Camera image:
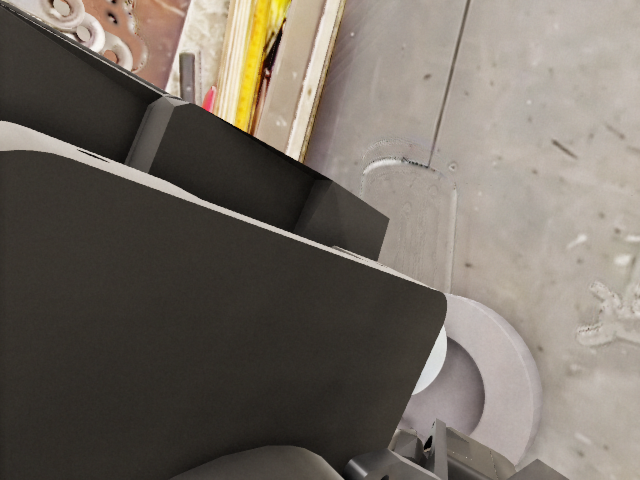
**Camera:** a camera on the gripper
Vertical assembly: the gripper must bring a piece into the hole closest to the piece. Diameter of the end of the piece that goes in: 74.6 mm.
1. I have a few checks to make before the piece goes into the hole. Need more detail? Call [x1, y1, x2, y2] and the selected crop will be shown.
[290, 170, 600, 480]
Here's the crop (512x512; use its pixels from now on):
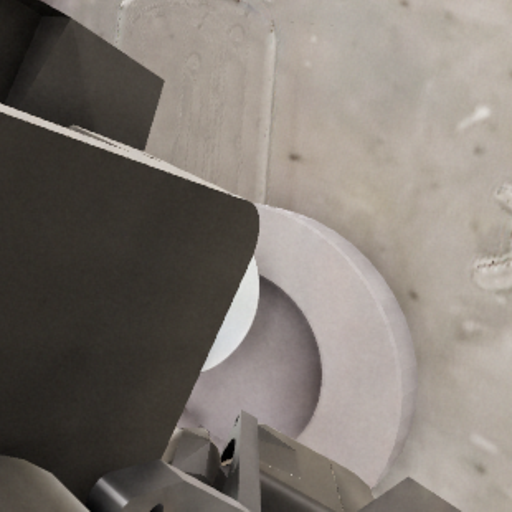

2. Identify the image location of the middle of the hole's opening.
x=226, y=358

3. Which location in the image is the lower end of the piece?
x=173, y=283

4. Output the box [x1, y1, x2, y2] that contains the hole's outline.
[146, 266, 322, 458]

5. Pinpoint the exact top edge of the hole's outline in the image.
x=210, y=265

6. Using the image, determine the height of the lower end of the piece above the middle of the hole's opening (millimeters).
8.5

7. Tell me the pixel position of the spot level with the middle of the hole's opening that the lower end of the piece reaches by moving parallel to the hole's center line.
x=182, y=283

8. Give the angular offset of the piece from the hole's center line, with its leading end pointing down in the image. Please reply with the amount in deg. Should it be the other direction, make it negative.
2

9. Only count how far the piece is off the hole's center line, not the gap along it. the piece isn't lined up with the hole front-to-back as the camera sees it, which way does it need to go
forward, toward the camera

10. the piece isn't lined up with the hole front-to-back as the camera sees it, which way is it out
back, away from the camera

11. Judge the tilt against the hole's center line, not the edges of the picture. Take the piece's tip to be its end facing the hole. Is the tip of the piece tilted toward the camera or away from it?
away

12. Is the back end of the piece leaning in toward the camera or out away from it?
toward

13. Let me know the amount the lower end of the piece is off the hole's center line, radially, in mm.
35.3
